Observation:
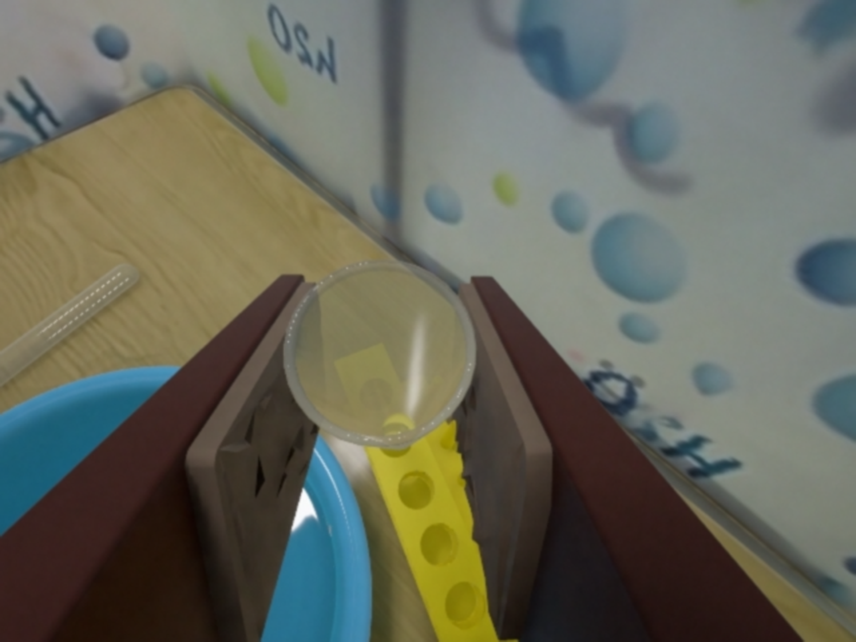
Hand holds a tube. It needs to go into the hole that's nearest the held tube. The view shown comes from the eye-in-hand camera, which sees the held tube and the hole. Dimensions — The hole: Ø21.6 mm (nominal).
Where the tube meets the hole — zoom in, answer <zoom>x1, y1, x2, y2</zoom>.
<zoom>320, 310, 470, 460</zoom>
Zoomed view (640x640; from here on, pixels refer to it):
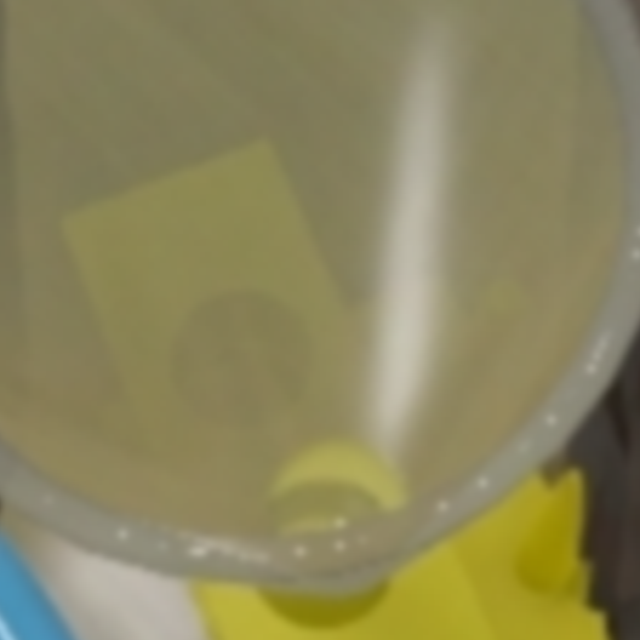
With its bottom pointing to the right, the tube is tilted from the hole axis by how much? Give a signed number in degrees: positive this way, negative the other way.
1
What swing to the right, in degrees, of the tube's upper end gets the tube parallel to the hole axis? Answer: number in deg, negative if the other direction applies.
1
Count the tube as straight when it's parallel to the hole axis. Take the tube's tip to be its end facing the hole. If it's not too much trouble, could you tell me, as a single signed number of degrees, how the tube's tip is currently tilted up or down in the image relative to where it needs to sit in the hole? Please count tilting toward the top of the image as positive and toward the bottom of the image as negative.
+11°
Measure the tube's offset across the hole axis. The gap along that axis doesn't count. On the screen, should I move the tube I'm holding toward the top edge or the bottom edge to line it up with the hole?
top
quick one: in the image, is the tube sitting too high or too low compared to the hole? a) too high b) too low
b
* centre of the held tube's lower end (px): (339, 516)
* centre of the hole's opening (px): (323, 552)
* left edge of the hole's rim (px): (247, 550)
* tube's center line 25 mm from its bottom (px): (337, 507)
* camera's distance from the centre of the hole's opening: 27.5 cm
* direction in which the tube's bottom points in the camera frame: [-0.05, 0.29, 0.96]
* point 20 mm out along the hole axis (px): (325, 519)
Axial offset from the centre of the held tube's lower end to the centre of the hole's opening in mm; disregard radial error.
Can't tell exactly when looking along the axis: roughly 26 to 54 mm. A look from the side would settle it.
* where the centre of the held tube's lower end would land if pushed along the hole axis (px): (334, 570)
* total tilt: 11°
